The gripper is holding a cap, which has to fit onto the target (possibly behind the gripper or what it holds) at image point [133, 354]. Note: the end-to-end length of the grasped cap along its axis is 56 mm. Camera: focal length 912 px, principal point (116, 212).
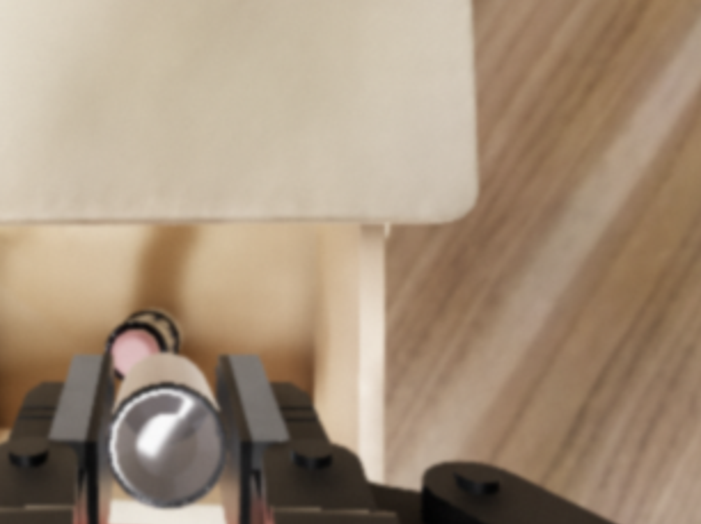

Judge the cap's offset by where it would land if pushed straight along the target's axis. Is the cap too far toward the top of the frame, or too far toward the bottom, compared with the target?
Too far toward the bottom
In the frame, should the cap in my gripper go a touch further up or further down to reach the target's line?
up
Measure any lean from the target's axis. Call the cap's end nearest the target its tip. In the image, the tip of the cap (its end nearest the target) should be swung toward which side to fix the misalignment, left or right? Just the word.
right
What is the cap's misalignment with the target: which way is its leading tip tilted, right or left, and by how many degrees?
Left, 3.9 degrees
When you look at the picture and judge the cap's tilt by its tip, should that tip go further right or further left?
The tip should go further right.
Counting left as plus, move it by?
9.3 mm
